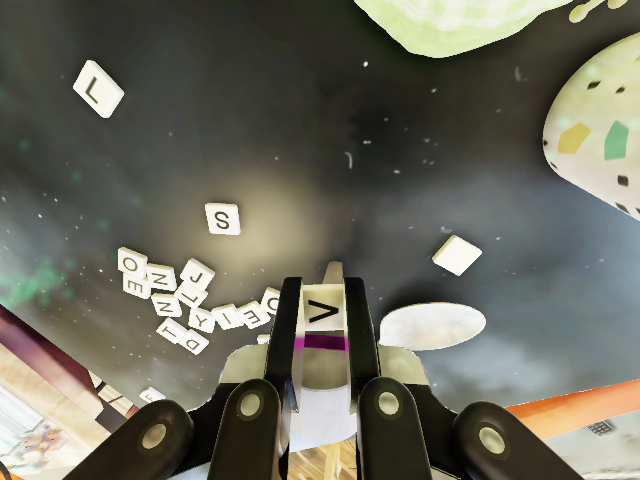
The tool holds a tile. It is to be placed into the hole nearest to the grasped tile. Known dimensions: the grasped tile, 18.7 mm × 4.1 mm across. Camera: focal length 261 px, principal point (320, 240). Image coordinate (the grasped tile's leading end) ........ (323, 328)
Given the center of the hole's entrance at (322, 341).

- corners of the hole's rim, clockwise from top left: (299, 334), (348, 337), (348, 350), (296, 345)
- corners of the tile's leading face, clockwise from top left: (300, 325), (346, 324), (347, 330), (299, 332)
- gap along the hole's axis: 7.0 mm
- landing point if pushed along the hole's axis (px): (324, 340)
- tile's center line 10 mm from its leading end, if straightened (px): (323, 308)
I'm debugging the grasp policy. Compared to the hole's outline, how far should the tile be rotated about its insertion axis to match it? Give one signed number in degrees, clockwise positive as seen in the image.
9°
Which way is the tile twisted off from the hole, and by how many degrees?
Counterclockwise, 9°
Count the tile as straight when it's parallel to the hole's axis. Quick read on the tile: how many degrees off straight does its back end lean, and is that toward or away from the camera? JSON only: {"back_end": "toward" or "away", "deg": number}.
{"back_end": "away", "deg": 7}
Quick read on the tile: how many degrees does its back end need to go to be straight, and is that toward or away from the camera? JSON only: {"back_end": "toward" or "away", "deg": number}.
{"back_end": "toward", "deg": 7}
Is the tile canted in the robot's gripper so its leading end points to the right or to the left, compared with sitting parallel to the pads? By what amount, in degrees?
0°
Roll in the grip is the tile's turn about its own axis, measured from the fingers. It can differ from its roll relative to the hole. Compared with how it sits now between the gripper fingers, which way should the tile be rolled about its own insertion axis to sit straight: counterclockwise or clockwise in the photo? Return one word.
clockwise
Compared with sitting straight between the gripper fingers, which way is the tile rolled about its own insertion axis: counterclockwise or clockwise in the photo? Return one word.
counterclockwise
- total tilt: 7°
